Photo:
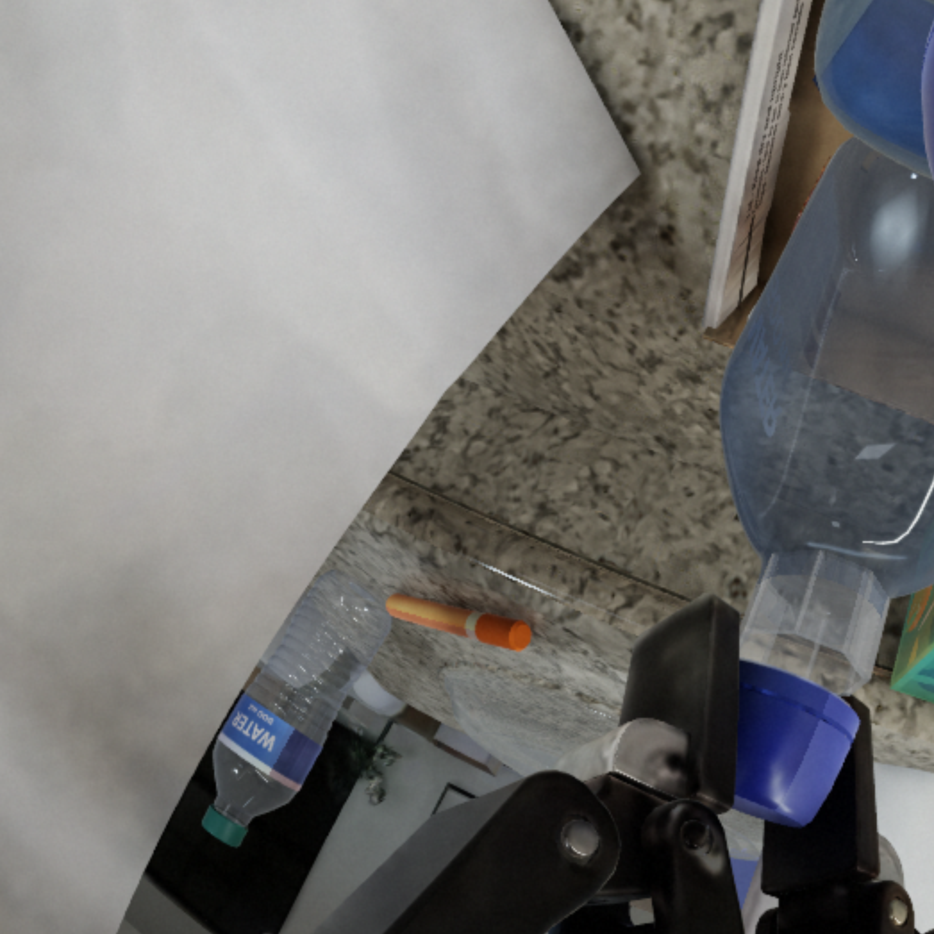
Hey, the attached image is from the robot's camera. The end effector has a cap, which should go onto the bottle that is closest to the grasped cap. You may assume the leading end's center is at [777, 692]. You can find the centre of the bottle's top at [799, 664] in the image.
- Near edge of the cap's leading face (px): [784, 666]
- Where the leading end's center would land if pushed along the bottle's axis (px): [786, 664]
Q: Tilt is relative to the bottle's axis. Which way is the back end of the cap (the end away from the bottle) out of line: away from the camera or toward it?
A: Away from the camera
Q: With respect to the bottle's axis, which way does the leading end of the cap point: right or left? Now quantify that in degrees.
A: 2 deg right
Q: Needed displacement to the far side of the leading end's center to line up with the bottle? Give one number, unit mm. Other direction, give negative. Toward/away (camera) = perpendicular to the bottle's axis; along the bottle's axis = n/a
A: -1.5
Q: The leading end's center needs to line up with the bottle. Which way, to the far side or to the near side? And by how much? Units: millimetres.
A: 1.5 mm to the near side
